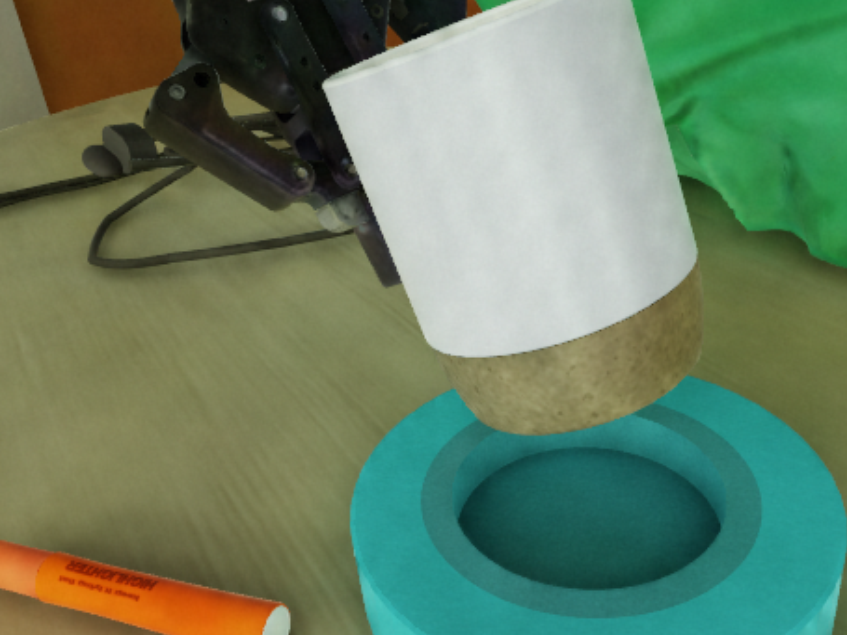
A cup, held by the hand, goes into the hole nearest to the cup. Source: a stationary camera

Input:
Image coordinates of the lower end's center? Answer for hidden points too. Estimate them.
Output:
[584, 374]
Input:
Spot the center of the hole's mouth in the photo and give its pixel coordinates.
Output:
[584, 488]
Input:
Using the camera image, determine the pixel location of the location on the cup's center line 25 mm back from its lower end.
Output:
[561, 305]
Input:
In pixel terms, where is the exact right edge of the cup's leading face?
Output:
[702, 344]
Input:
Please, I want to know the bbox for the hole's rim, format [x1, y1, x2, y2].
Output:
[451, 409, 726, 589]
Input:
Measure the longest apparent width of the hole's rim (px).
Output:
275
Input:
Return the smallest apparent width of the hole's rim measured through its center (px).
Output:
179
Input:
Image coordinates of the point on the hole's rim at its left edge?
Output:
[452, 486]
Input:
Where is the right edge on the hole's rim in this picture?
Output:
[725, 490]
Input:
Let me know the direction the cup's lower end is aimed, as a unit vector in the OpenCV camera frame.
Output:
[0.35, 0.88, 0.32]
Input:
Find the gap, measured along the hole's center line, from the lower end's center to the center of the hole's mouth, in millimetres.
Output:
28
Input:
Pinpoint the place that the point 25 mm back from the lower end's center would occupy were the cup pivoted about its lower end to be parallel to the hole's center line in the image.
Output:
[582, 306]
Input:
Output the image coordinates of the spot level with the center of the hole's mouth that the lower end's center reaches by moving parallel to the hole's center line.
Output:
[585, 442]
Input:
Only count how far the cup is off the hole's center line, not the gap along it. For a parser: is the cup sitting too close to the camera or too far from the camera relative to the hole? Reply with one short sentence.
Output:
It is too far from the camera.
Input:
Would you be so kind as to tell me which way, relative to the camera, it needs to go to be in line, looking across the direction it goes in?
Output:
Toward the camera
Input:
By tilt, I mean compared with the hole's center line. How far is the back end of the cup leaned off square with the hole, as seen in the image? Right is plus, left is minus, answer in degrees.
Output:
-16°
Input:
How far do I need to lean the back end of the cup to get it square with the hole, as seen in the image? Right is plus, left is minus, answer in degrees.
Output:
16°
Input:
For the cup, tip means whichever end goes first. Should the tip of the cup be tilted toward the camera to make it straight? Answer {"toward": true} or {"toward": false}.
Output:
{"toward": false}
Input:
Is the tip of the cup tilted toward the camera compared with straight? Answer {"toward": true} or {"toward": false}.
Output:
{"toward": true}
